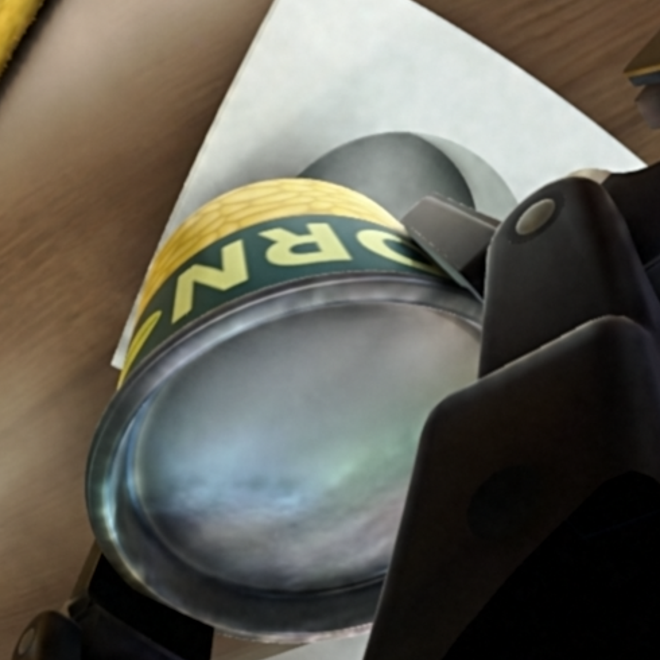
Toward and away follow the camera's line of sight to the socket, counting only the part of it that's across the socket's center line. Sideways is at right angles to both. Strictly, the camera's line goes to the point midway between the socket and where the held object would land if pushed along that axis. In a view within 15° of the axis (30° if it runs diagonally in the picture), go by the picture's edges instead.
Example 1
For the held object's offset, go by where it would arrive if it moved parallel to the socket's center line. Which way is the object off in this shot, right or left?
It's off to the left.
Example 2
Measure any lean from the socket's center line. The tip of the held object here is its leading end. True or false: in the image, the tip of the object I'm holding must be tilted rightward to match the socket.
True
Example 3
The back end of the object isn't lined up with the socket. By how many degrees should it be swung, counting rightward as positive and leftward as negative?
-2°
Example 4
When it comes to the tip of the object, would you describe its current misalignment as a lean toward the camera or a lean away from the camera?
Toward
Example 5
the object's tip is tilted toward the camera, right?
yes
